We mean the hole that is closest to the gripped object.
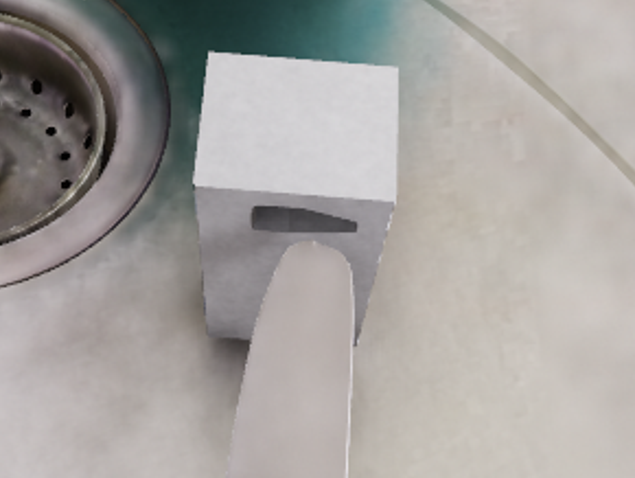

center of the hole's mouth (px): (304, 221)
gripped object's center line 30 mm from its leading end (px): (303, 397)
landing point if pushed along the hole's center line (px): (316, 205)
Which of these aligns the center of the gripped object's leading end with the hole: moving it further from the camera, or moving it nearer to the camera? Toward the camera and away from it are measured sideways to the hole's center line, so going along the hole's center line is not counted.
further
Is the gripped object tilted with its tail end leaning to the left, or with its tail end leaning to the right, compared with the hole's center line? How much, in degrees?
left, 1°
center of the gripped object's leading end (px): (314, 241)
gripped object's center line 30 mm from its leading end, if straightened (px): (306, 396)
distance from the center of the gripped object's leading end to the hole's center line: 5 mm
